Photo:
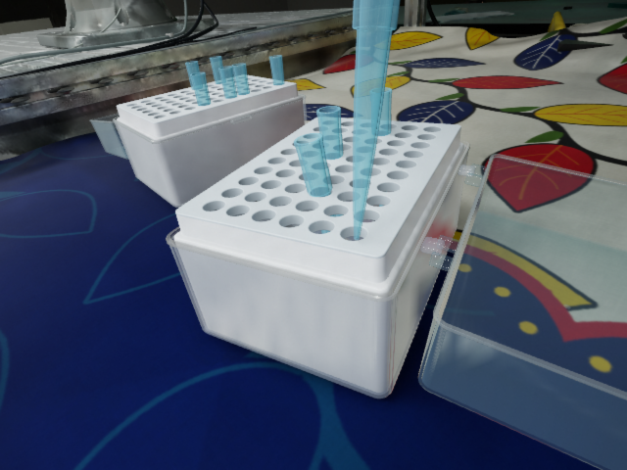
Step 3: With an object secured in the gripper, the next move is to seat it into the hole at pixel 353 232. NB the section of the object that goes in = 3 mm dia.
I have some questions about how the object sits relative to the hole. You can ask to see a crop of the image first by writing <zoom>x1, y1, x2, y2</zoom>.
<zoom>250, 130, 420, 300</zoom>
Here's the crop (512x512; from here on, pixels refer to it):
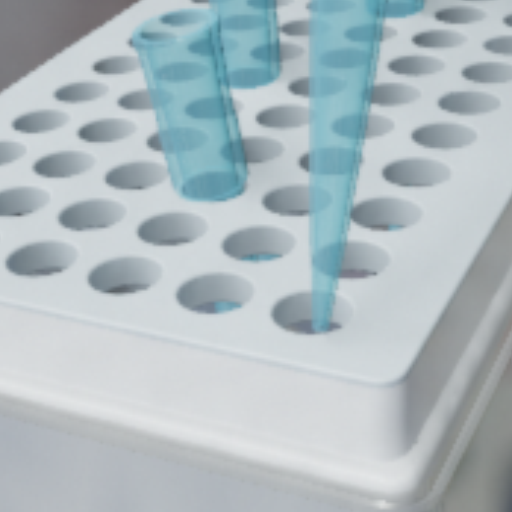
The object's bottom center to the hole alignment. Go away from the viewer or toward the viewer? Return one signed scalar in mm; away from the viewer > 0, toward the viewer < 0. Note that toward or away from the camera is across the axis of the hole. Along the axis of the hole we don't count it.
5.4
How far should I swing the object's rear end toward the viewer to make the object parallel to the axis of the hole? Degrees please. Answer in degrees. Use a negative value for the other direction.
-1
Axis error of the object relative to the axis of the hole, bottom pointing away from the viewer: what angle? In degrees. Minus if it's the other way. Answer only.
1
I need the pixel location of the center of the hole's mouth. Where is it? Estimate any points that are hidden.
x=312, y=310
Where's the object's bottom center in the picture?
x=320, y=327
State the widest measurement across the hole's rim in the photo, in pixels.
80 px
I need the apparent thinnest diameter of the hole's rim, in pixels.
44 px
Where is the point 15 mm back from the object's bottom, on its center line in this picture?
x=333, y=182
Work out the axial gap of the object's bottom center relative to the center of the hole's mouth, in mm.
1.6 mm
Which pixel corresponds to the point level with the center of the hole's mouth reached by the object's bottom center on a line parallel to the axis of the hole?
x=321, y=341
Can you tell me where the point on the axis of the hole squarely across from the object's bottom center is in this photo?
x=312, y=296
